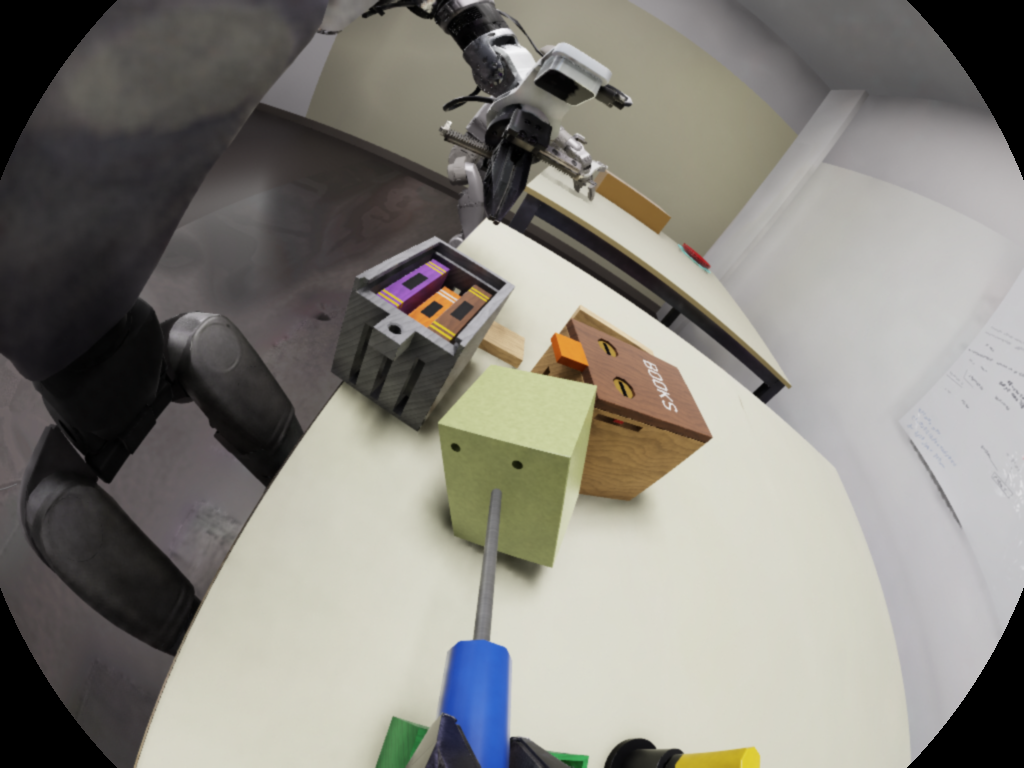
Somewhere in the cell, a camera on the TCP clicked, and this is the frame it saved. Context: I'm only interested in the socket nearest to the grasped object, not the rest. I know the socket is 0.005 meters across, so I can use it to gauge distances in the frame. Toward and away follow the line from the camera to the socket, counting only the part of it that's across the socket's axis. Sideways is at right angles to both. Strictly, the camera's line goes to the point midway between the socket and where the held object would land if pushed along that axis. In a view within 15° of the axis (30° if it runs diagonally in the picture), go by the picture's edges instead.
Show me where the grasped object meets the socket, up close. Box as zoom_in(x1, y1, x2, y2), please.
zoom_in(430, 450, 540, 560)
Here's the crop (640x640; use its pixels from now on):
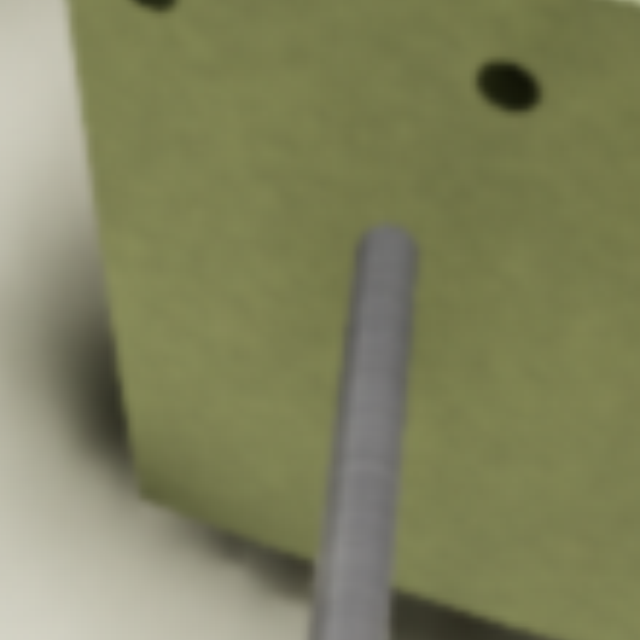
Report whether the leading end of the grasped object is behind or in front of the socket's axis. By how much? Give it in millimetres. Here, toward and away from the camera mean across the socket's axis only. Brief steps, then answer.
Leading end at (388,237), socket at (508,87)
Gap along the axis ≈ 15.9 mm
Pushed straight in, it lands at (470,95)
Its miss has a component of 25.7 px away from the viewer
Scale that way ≈ 9.05 px/mm
Offset = 25.7 / 9.05 = 2.8 mm
Answer: 2.8 mm behind
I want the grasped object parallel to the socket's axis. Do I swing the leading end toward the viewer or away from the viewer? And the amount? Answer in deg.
20 degrees toward
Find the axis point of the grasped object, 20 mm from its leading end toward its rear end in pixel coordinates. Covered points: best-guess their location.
(370,410)
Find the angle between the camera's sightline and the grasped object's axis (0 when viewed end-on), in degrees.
34
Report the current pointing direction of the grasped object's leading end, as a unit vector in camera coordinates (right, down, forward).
[0.02, -0.30, 0.95]
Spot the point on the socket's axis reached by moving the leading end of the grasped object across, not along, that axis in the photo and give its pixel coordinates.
(428,231)
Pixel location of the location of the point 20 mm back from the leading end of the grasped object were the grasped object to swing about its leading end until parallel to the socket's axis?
(268,443)
